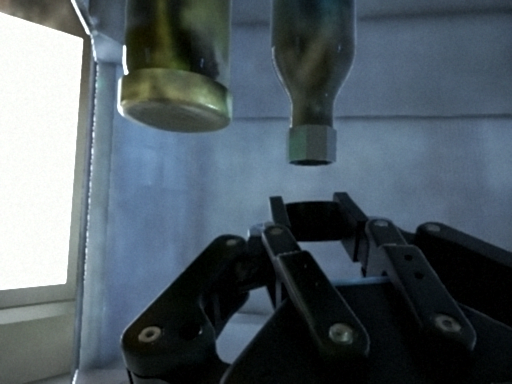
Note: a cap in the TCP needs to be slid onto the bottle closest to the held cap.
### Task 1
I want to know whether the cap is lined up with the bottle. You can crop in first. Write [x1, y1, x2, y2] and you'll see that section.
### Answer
[230, 150, 360, 280]
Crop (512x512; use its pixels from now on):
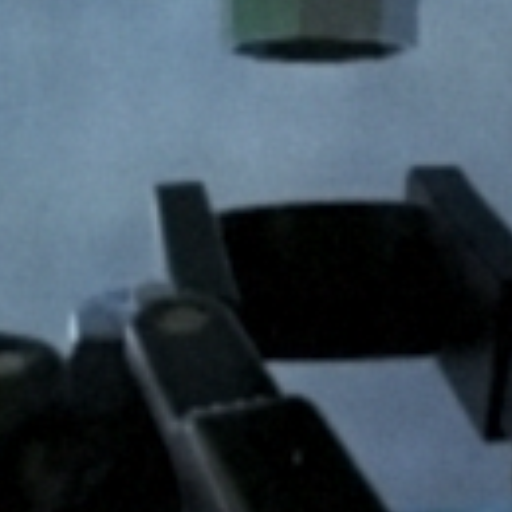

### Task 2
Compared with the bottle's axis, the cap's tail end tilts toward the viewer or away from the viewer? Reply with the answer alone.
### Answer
toward

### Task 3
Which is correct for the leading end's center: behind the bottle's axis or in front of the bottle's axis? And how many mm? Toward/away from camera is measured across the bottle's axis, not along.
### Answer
Unclear from this view: somewhere between 3 mm in front and 11 mm behind. A closer look or another angle would help.

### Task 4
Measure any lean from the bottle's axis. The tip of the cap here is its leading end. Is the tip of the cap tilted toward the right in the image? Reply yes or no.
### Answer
no

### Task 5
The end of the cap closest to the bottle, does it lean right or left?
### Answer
It leans left.
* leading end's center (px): [316, 210]
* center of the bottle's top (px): [315, 51]
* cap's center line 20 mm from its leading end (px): [324, 359]
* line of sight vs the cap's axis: 85°
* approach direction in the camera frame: [0.02, -1.00, 0.05]
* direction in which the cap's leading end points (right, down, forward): [-0.03, -0.99, 0.13]
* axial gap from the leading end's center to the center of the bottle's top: 21 mm
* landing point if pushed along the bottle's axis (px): [317, 59]
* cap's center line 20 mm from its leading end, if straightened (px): [314, 359]
